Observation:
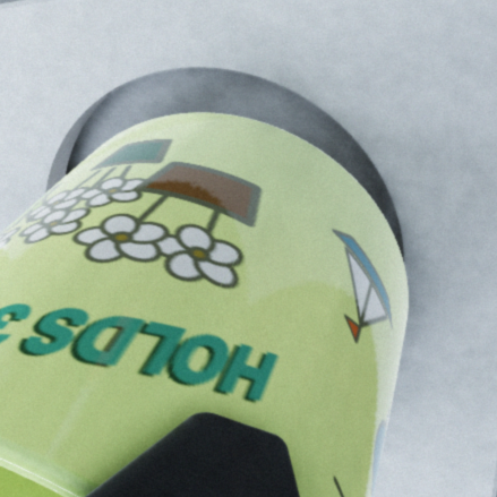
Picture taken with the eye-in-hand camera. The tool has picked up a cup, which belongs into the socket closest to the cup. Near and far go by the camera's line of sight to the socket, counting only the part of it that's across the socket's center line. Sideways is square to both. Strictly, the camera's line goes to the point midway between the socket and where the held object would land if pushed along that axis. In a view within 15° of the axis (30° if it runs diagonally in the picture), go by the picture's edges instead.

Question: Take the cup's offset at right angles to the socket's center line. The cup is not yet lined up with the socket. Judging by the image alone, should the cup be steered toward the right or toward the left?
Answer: Toward the left
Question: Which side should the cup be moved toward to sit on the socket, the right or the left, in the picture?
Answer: left
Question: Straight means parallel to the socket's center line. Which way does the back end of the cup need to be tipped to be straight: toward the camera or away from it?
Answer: The back end needs to be tipped toward the camera.
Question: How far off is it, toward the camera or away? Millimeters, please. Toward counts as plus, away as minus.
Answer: -0.8 mm
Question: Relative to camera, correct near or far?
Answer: Near
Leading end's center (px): (224, 283)
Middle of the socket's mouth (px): (212, 254)
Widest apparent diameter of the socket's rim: 376 px
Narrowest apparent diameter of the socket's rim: 319 px
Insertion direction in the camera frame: [0.28, -0.47, 0.83]
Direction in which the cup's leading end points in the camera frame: [0.29, -0.52, 0.80]
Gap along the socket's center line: 6.1 mm
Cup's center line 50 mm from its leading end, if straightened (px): (142, 419)
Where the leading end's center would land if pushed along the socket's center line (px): (232, 271)
